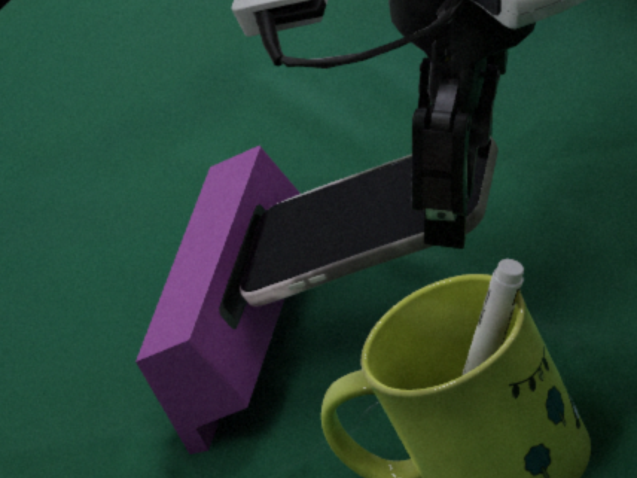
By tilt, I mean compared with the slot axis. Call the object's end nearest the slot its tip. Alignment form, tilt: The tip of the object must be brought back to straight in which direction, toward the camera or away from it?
The tip must be brought back 4° away from the camera.
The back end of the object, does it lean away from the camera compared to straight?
Yes
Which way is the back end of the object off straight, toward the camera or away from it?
Away from the camera, by 4°.
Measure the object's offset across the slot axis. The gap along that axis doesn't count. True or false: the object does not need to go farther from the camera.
True
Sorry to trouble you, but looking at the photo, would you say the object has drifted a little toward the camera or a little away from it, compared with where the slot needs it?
away
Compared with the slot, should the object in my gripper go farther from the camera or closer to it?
It should go closer to the camera.
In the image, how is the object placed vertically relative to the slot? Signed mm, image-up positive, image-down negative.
+2.0 mm
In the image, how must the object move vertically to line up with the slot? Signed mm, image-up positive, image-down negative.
-2.0 mm
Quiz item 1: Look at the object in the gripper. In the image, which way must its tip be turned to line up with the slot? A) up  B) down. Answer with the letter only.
B
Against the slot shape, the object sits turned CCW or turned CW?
CCW
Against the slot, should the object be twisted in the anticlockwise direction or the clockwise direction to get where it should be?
clockwise
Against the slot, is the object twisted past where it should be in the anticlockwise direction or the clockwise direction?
anticlockwise
